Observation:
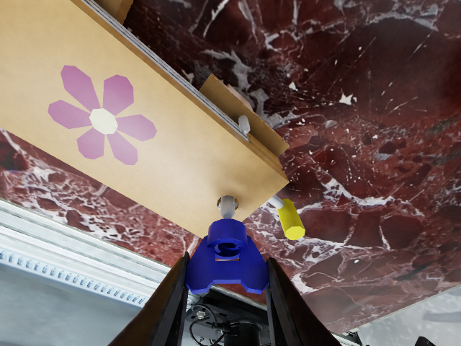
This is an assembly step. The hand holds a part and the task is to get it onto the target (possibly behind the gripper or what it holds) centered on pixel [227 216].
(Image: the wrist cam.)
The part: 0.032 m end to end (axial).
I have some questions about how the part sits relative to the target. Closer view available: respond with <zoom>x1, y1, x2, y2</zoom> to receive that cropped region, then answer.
<zoom>170, 200, 270, 300</zoom>
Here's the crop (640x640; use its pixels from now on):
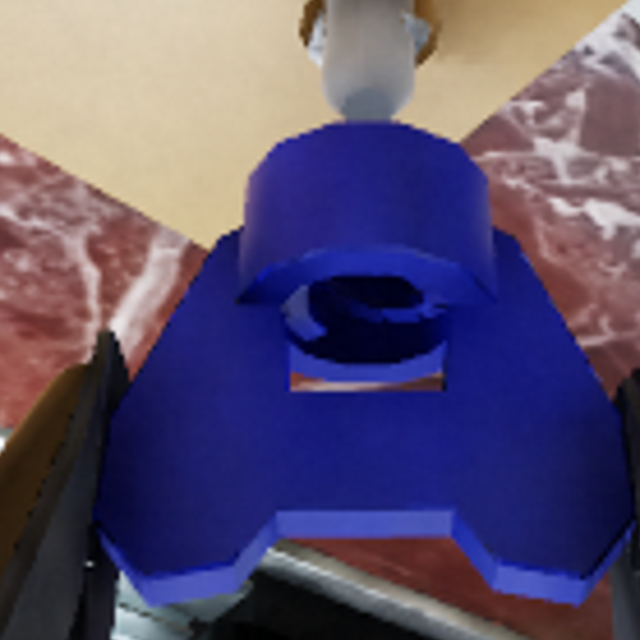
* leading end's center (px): [367, 191]
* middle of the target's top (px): [367, 108]
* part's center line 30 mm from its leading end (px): [365, 562]
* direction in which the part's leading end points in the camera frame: [-0.01, -0.63, 0.78]
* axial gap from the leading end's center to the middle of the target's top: 8.6 mm
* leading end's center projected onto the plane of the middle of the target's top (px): [368, 122]
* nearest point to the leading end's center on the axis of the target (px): [366, 176]
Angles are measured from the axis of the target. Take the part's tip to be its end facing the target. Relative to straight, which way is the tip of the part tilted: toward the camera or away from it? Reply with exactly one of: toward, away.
toward
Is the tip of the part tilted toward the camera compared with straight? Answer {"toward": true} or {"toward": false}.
{"toward": true}
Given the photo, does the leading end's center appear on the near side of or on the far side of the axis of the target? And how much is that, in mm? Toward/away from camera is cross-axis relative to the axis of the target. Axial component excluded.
far side, 1.8 mm
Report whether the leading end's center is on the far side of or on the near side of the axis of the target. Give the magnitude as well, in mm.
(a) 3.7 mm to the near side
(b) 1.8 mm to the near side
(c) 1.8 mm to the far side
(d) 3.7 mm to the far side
c
